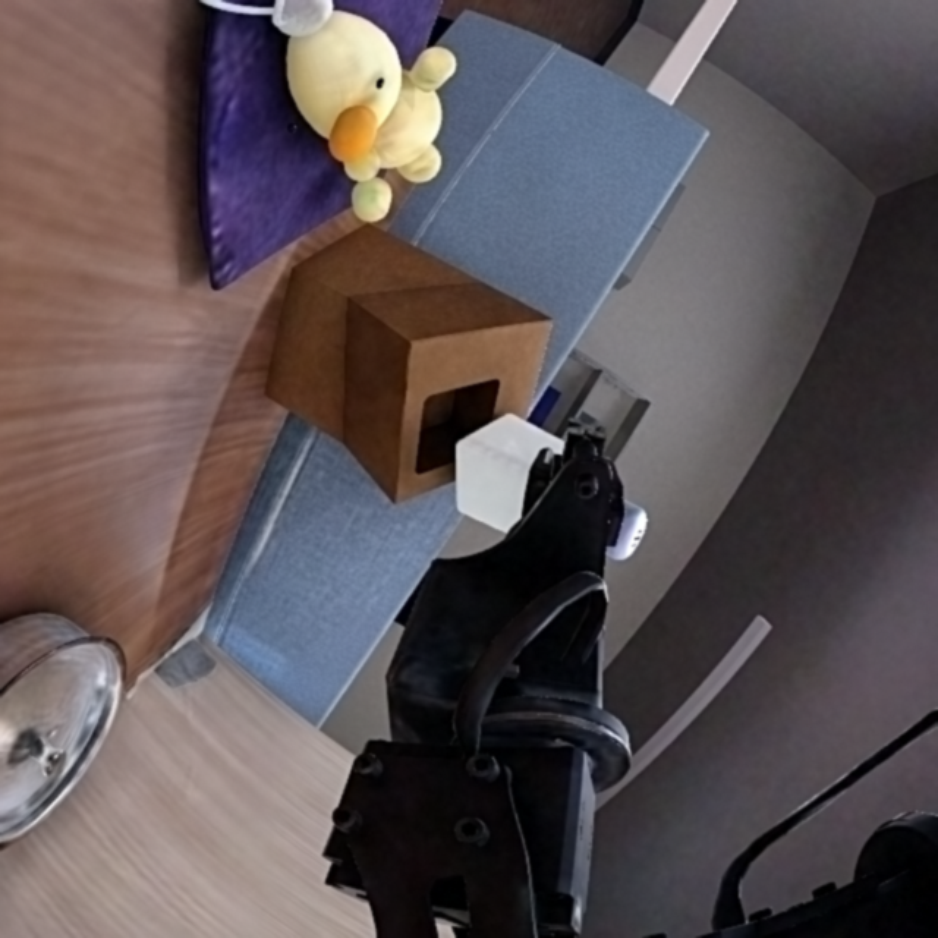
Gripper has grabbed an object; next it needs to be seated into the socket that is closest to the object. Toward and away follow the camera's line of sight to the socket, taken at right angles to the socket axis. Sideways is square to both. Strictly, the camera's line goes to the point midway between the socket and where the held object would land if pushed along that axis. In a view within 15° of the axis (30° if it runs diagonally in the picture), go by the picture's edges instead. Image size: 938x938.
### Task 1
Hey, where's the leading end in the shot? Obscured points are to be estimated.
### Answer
(481, 460)
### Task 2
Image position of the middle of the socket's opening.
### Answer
(457, 426)
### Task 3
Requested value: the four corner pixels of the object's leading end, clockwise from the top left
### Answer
(452, 441), (508, 410), (505, 475), (454, 510)
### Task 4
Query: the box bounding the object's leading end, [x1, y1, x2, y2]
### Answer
[452, 410, 508, 510]
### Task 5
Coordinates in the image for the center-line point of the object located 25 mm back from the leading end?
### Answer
(528, 483)
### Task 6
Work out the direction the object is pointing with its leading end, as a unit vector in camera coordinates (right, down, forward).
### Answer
[-0.74, -0.38, 0.56]
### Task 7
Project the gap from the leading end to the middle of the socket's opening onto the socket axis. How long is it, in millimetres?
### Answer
6.2 mm
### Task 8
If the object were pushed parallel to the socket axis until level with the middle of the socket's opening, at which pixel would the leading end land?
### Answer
(473, 452)
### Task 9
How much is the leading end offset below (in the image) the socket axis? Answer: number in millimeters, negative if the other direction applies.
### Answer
3.9
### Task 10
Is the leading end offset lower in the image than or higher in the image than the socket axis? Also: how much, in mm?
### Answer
3.9 mm lower
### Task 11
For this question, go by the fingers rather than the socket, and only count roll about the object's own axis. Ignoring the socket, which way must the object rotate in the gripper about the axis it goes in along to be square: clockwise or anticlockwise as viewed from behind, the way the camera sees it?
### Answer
clockwise
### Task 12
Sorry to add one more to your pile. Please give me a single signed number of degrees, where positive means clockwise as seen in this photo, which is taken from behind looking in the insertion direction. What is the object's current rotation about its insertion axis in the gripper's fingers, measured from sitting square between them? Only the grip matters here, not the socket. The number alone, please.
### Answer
-6.6
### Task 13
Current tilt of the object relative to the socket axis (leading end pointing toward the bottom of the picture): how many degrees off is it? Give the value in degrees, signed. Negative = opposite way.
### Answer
12.9
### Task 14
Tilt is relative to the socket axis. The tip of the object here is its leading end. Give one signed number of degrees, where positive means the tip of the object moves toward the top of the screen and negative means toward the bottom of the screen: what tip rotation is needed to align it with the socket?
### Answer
12.9
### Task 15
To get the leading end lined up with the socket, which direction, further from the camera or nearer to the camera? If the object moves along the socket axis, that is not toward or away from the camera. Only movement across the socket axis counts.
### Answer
Nearer
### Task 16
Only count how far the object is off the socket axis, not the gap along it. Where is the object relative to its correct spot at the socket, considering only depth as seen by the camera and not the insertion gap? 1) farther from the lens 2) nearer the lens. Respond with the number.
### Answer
1
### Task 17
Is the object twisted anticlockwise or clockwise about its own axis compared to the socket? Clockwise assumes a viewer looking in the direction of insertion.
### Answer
Anticlockwise
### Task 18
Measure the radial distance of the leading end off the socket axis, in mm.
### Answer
20.8
